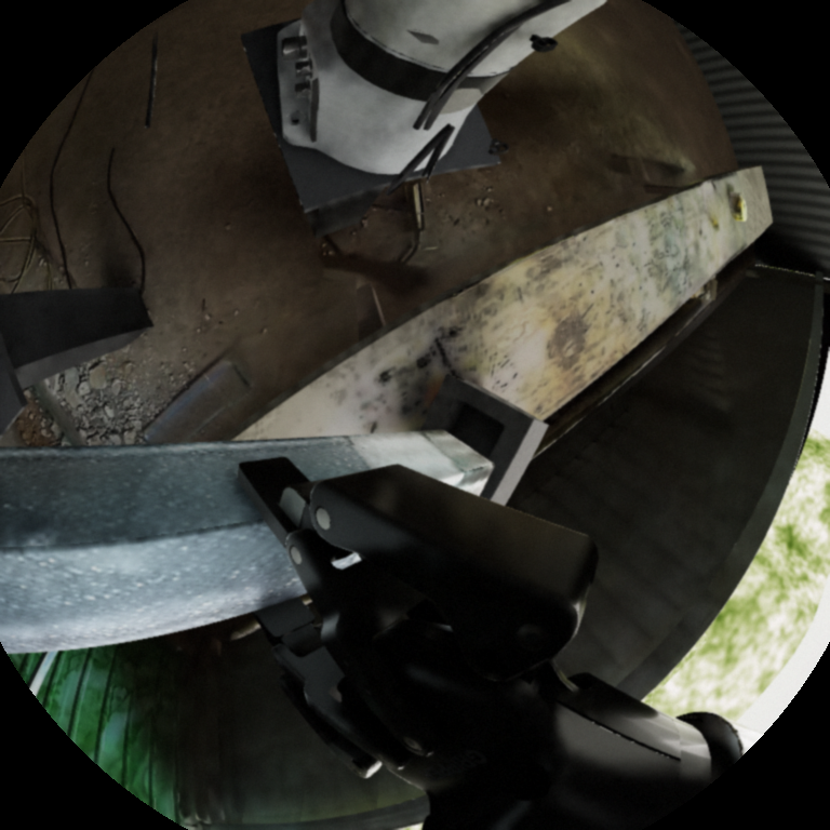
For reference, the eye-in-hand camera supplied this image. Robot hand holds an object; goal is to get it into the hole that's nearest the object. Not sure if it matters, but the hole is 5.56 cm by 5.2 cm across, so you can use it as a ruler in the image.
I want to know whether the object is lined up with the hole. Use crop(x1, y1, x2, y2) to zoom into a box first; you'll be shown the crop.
crop(130, 260, 550, 680)
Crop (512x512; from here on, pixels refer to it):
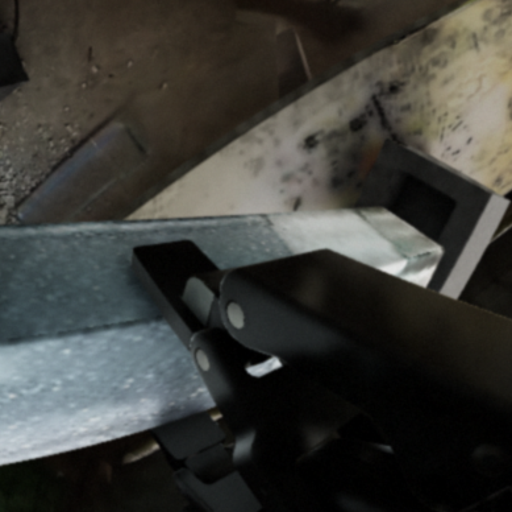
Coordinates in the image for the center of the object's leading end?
x=393, y=264
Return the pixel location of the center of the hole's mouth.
x=406, y=221
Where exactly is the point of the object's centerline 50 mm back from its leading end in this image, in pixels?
x=336, y=280
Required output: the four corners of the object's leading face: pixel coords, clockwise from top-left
x=379, y=205, x=446, y=248, x=406, y=324, x=348, y=278
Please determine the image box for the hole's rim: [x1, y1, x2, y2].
[362, 166, 457, 279]
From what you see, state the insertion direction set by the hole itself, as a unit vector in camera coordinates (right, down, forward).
[0.66, 0.14, 0.74]
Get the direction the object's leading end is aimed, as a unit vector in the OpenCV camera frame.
[0.64, 0.00, 0.77]
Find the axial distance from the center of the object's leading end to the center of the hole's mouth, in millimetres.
22.8 mm
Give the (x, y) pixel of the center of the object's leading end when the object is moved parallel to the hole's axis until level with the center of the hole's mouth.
x=413, y=264
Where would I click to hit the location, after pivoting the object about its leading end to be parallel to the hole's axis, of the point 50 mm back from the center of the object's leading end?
x=334, y=265
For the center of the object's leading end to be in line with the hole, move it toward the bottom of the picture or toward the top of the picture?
Up
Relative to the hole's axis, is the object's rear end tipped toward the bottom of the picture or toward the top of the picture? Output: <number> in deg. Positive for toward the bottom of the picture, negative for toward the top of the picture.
8
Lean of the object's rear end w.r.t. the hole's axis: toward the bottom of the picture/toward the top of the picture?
Down
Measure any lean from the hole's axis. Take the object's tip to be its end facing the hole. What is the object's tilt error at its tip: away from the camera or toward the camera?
The tip is off by 2° away from the camera.
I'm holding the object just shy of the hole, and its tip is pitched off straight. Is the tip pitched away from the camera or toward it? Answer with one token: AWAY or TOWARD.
AWAY
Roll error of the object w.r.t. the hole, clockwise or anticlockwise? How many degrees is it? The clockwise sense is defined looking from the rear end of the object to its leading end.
Clockwise, 1 deg
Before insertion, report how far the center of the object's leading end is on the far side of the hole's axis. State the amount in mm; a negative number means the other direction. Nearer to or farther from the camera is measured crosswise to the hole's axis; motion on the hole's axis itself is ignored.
-7.1
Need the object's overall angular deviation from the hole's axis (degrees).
8 deg
